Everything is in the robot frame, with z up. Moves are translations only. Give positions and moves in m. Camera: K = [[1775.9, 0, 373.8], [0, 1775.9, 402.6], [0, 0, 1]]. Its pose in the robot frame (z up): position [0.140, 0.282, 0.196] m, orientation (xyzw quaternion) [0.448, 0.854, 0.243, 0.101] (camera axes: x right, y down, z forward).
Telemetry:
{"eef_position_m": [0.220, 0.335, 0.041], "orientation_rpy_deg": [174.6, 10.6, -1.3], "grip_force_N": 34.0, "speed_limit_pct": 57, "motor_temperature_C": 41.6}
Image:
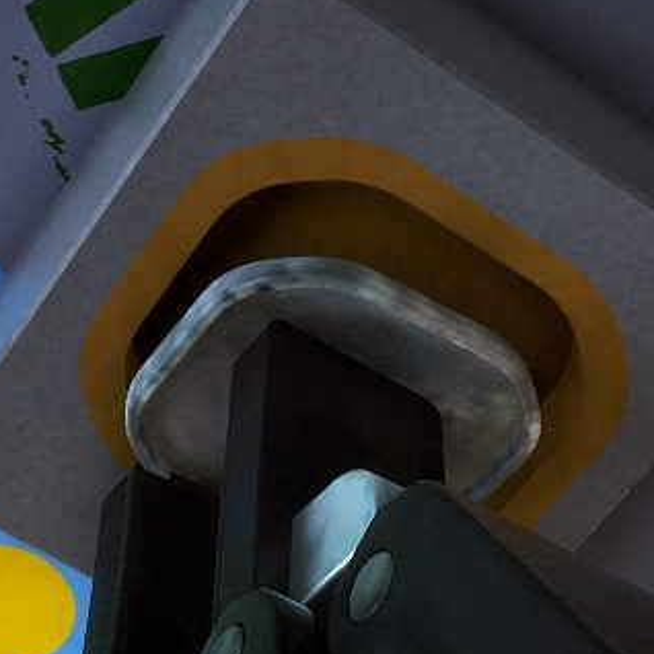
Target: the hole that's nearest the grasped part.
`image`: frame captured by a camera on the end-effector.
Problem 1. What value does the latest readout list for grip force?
34.0 N
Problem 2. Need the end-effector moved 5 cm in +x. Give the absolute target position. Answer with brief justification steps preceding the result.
Now at [0.220, 0.335, 0.041]
Move by [0.050, 0.000, 0.000]
x: 0.220 + 0.050 = 0.270
y: 0.335 + 0.000 = 0.335
z: 0.041 + 0.000 = 0.041
=> [0.270, 0.335, 0.041]
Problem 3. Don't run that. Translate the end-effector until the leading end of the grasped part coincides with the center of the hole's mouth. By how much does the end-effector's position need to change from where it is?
[-0.001, 0.002, -0.004]
